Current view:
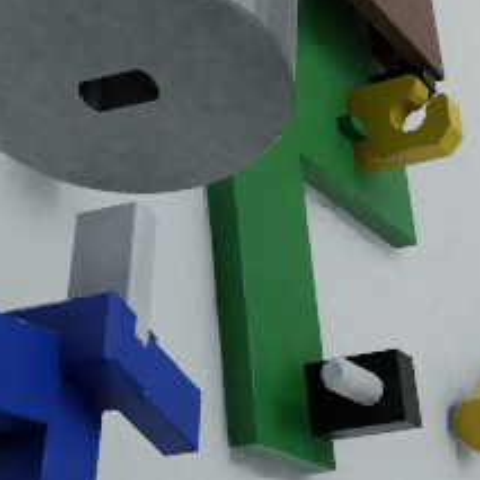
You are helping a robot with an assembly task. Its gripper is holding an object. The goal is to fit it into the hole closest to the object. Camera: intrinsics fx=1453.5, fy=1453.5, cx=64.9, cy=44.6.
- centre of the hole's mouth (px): (118, 91)
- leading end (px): (116, 218)
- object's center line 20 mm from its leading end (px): (103, 357)
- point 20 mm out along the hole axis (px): (102, 208)
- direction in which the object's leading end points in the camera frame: [0.11, -0.76, 0.64]
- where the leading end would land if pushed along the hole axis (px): (132, 99)
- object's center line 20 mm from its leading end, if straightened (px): (99, 353)
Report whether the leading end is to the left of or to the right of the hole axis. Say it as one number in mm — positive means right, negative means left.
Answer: 2
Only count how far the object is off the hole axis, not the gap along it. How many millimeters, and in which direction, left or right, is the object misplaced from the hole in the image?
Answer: 2 mm, right
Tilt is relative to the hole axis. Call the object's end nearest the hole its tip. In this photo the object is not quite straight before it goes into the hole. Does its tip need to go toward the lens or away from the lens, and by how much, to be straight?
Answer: Away from the lens, 2°
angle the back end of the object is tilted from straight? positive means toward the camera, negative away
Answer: -2°
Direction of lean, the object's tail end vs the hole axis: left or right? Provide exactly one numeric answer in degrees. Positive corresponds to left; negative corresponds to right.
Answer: -1
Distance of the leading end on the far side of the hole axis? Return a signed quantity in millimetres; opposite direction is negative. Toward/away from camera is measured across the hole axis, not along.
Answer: 1
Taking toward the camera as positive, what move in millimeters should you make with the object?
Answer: 1 mm
